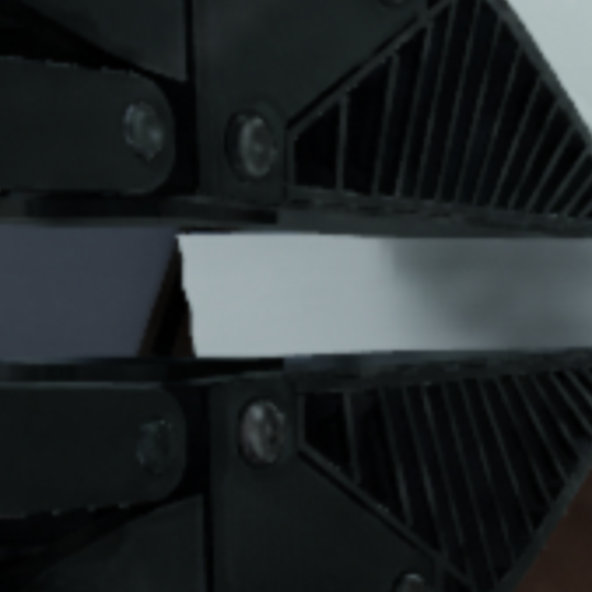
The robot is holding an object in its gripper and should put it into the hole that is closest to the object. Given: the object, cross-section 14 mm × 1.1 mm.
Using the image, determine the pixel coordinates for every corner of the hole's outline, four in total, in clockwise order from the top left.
[199, 207], [216, 217], [168, 360], [150, 353]
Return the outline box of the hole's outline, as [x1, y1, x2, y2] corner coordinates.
[150, 207, 216, 360]
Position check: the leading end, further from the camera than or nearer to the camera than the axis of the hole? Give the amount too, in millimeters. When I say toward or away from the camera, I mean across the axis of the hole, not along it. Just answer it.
nearer, 9.1 mm
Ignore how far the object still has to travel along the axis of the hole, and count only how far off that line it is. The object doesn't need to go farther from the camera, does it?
Yes, it does.
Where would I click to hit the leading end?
[188, 297]
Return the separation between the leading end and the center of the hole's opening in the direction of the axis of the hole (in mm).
5.2 mm
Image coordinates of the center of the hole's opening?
[184, 284]
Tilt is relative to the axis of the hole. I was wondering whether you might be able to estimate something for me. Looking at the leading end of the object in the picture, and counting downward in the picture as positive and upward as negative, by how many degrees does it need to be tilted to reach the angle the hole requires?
-12°
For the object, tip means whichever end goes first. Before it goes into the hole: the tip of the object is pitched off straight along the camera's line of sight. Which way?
Away from the lens
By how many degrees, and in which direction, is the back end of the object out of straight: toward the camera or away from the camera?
10°, toward the camera
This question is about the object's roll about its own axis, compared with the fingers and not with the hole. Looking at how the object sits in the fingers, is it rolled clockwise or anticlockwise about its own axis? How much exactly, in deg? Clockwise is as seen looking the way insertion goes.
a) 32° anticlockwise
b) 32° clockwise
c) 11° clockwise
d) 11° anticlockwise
d
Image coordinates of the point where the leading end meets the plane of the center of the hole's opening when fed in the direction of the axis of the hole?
[139, 286]
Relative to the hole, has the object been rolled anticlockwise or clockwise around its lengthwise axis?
anticlockwise
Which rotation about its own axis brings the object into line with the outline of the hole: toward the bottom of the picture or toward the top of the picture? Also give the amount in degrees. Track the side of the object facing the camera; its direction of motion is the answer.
up, 25°
